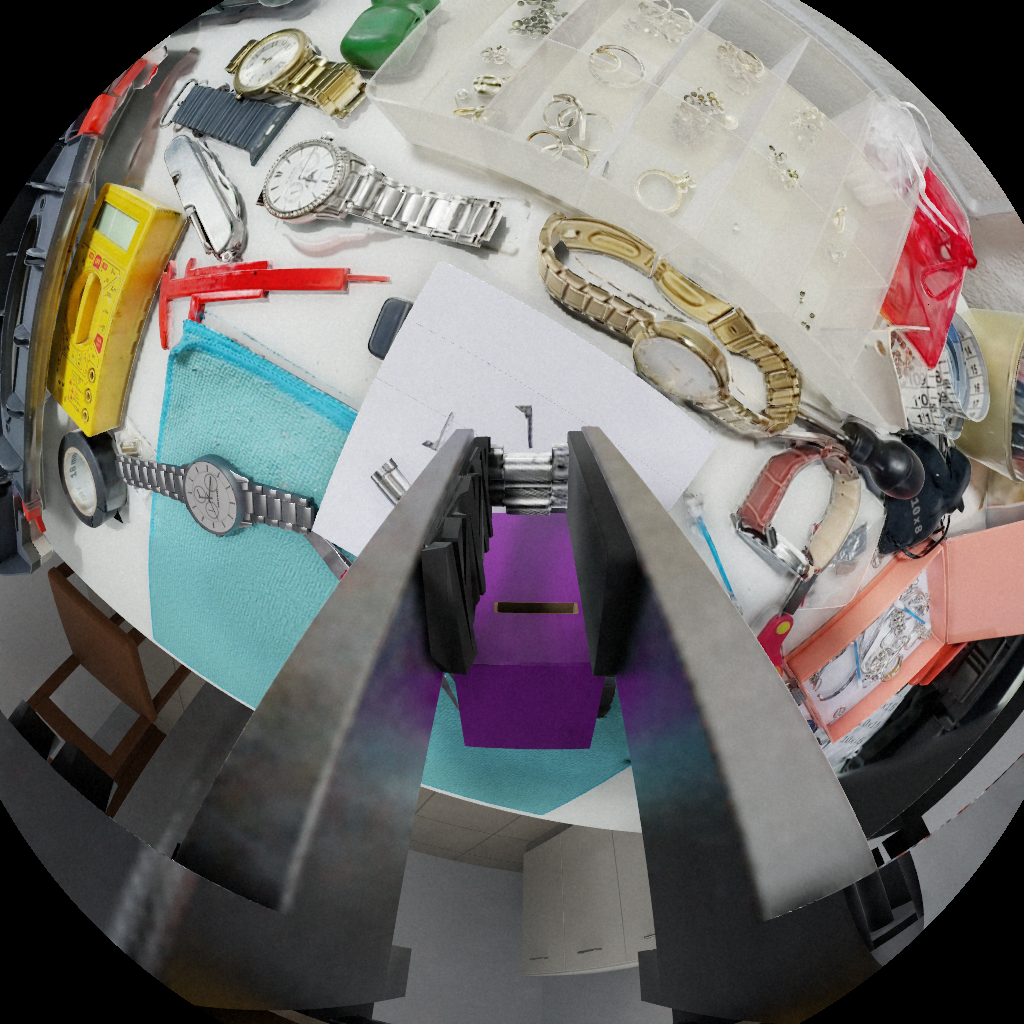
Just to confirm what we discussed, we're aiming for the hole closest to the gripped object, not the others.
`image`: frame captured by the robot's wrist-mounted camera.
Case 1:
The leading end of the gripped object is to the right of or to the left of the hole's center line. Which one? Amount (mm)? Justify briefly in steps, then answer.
Leading end at (528, 513), hole at (536, 607)
Gap along the axis ≈ 24.0 mm
Pushed straight in, it lands at (527, 603)
Its miss has a component of 8.6 px to the left
Scale that way ≈ 4.1 px/mm
Offset = 8.6 / 4.1 = 2.1 mm
Answer: left, 2.1 mm
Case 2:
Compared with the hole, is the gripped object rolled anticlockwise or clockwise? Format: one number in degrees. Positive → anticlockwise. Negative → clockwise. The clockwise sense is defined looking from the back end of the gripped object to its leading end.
-1
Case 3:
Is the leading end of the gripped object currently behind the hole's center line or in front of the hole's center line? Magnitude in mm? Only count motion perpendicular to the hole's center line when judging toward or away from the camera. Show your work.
Leading end at (528, 513), hole at (536, 607)
Gap along the axis ≈ 24.0 mm
Pushed straight in, it lands at (527, 603)
Its miss has a component of 4.5 px away from the viewer
Scale that way ≈ 2.4 px/mm
Offset = 4.5 / 2.4 = 1.9 mm
Answer: behind, 1.9 mm
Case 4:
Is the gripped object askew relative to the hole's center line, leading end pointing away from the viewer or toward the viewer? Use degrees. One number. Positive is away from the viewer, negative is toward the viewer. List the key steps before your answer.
If it were straight, the gripped object would be seen about 67° from end-on
It's seen about 61° from end-on
Its back end leans 67 - 61 = 6° toward the viewer, so its leading end points away from the viewer
Answer: 6
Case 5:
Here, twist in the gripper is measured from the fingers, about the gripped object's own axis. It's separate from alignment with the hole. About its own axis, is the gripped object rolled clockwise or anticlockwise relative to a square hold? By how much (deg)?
clockwise, 1°
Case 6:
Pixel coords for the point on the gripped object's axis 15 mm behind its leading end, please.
(527, 448)
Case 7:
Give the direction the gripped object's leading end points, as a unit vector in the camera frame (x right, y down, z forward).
[0.03, 0.88, 0.48]
